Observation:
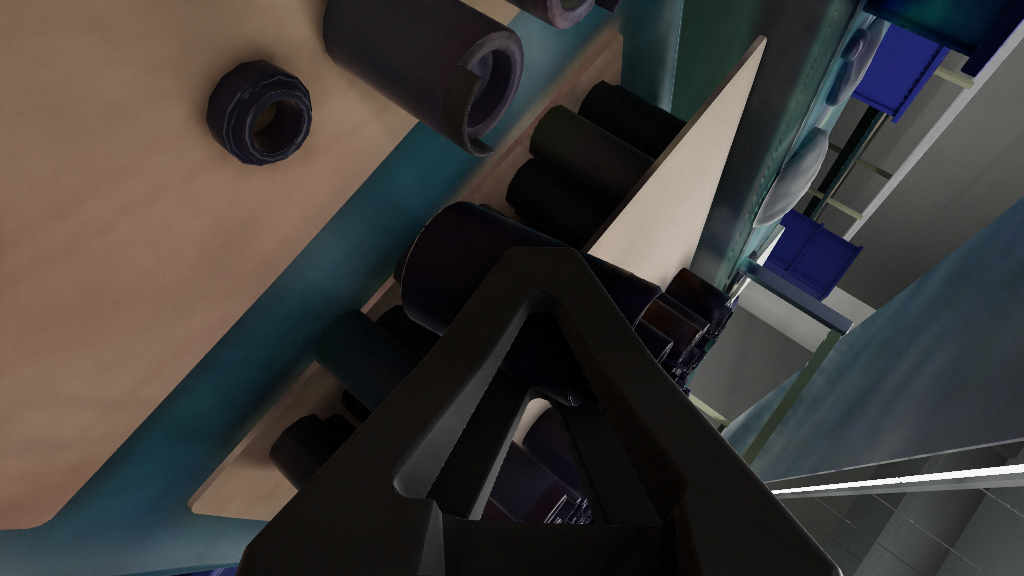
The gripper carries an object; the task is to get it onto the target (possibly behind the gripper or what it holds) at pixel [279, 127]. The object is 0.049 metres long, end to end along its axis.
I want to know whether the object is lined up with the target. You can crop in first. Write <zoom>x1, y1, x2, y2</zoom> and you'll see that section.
<zoom>190, 70, 620, 500</zoom>
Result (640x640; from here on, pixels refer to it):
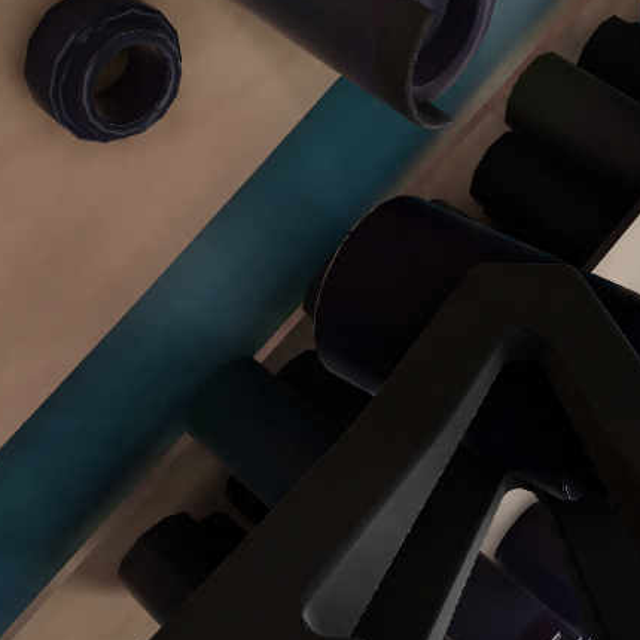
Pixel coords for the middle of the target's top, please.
[133, 86]
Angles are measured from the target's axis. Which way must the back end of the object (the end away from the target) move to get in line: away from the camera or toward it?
Away from the camera
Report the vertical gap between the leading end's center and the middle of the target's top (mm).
51
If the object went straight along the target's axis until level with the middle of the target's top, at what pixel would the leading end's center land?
[163, 125]
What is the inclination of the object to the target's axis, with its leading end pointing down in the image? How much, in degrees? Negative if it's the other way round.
+9
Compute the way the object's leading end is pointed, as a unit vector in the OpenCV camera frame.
[-0.83, -0.41, 0.38]
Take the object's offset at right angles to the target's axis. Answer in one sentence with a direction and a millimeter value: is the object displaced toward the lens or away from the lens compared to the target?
It is displaced 11 mm away from the lens.
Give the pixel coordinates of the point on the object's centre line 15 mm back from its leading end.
[454, 323]
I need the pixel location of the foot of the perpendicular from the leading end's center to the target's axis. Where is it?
[357, 253]
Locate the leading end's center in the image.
[375, 284]
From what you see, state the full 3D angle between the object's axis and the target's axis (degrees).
10
